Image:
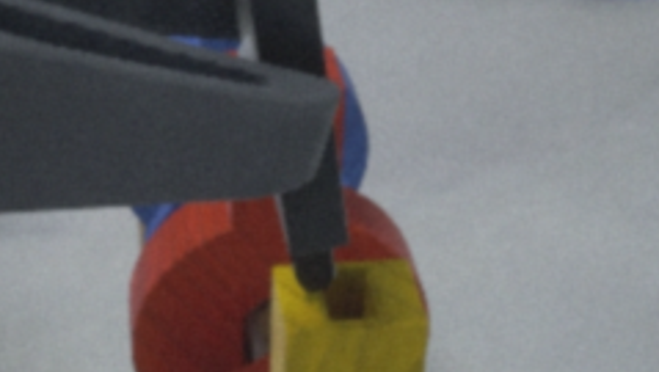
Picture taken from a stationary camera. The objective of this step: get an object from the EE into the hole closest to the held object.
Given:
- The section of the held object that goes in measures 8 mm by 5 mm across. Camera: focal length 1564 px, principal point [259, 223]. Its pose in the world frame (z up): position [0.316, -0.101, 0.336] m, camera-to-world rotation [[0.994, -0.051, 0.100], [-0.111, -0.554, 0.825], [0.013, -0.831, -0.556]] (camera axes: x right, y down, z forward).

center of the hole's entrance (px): [349, 293]
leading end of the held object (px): [314, 278]
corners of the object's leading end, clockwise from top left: [294, 265], [324, 259], [334, 291], [303, 298]
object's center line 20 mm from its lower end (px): [294, 147]
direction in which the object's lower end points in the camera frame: [0.14, 0.81, 0.58]
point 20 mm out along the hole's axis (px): [356, 159]
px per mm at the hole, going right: 7.9
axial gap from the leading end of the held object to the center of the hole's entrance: 1.2 mm
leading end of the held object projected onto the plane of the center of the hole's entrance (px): [313, 286]
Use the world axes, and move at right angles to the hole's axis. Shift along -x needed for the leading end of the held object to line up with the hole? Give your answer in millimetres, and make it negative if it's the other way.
-4.3
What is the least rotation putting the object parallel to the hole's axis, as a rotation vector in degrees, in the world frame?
[-1, 9, 0]
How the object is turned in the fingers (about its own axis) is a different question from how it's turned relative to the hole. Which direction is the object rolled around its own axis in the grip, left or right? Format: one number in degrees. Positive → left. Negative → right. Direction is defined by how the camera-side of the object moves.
0
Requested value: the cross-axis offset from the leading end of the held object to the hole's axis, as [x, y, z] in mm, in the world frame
[4.3, -1.8, 0.0]
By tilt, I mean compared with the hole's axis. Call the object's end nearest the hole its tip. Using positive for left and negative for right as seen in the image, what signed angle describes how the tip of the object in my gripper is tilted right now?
-9°
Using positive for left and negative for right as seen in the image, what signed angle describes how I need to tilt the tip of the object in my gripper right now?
9°
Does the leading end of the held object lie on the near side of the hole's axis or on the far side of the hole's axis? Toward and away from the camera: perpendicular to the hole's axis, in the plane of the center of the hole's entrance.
far side
